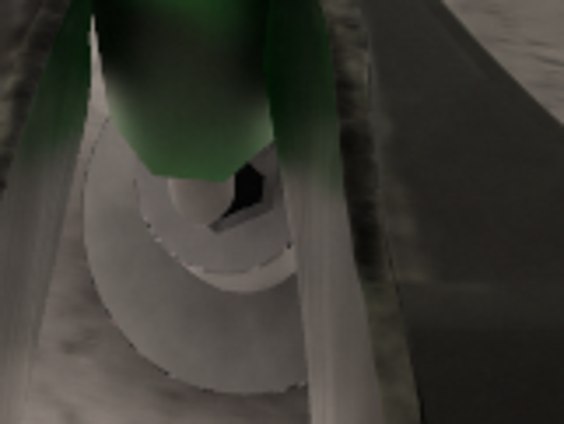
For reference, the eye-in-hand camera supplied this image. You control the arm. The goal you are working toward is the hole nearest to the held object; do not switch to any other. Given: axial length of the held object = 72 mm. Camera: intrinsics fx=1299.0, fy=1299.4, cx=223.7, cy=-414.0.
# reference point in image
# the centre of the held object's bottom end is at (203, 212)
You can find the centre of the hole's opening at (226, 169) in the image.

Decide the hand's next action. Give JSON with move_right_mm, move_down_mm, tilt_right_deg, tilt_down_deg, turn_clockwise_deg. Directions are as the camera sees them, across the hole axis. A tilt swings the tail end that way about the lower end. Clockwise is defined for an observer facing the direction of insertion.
{"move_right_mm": 2.4, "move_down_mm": -4.9, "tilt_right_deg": -4, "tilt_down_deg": 13, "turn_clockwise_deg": 0}

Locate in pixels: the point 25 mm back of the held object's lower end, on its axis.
(199, 123)

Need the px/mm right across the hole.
8.4

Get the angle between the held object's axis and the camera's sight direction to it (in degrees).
19 degrees

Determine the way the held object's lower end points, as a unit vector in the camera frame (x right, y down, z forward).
[0.01, 0.70, 0.72]

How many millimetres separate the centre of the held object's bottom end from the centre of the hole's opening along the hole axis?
Can't tell exactly when looking along the axis: probably 0 to 14 mm. A side view would help.

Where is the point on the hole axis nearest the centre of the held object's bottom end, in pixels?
(224, 165)

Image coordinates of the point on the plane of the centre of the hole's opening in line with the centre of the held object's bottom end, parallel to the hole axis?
(205, 215)

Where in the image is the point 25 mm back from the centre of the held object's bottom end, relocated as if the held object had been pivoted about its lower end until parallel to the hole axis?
(181, 183)
